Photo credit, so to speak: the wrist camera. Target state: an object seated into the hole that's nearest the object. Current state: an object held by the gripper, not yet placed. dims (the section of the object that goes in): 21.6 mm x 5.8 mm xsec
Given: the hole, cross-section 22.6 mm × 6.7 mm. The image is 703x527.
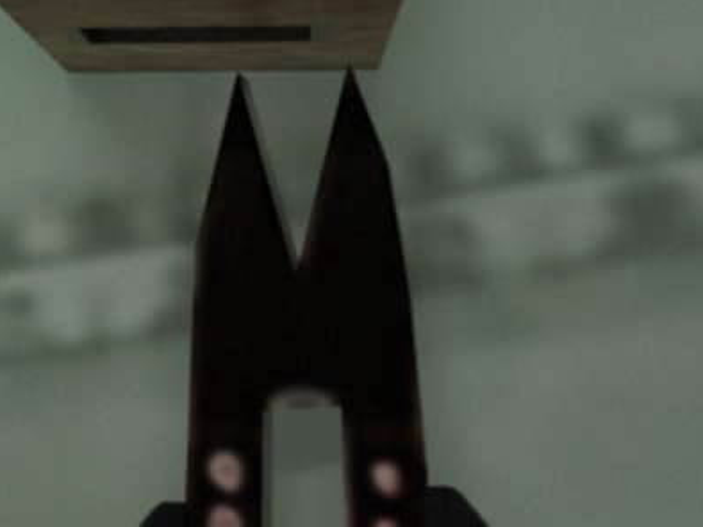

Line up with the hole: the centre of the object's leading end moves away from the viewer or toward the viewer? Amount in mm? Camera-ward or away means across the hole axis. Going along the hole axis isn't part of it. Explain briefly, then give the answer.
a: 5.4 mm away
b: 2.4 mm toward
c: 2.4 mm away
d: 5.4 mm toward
Leading end at [297, 70], hole at [196, 35]
Gap along the axis ≈ 3.1 mm
Pushed straight in, it lands at [297, 40]
Its miss has a component of 5.3 px away from the viewer
Scale that way ≈ 2.25 px/mm
Offset = 5.3 / 2.25 = 2.4 mm
So: b

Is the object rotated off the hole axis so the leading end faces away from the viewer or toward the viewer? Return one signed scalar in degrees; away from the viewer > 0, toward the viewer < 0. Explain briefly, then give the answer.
Leading end at [297, 70]
30 mm back along its center line: [303, 374]
If it were straight, that would be at [300, 374]
The difference has a component of 0.6 px away from the viewer
At about 0.86 px/mm, that's 0.6 / 0.86 = 0.7 mm
Its tail end leans asin(0.7 / 30) = 1° that way, so its leading end points toward the viewer
So: -1

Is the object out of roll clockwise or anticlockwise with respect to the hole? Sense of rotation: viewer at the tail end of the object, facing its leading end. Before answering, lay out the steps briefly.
Across its leading end, its midline runs from [240, 72] to [356, 67]
Matched to the hole, that would run from [239, 71] to [356, 69]
So it's rolled about 8° anticlockwise
So: anticlockwise
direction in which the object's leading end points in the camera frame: [-0.01, -0.99, 0.15]
